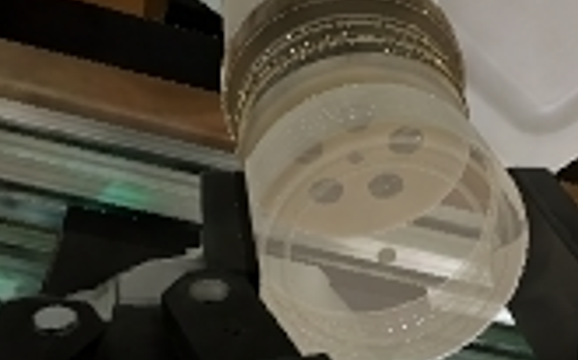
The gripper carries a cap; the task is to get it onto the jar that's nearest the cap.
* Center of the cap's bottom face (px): [366, 206]
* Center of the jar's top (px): [356, 158]
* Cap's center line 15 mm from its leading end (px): [383, 248]
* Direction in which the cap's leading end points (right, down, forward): [-0.04, -0.42, 0.91]
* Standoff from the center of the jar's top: 7.4 mm
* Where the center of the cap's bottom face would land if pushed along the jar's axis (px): [360, 177]
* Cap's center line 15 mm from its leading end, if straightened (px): [379, 271]

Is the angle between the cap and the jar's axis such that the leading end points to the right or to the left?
Left

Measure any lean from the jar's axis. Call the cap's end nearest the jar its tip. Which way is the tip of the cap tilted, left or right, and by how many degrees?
Left, 5 degrees

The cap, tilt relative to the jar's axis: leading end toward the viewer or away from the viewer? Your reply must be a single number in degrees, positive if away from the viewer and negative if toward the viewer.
17

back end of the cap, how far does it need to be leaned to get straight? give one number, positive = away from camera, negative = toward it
+17°

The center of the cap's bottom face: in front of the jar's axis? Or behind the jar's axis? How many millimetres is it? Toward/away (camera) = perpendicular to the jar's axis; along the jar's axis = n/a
Behind, 4.3 mm

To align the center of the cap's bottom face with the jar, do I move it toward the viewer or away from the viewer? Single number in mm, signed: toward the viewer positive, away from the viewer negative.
4.3
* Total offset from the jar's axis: 4.3 mm
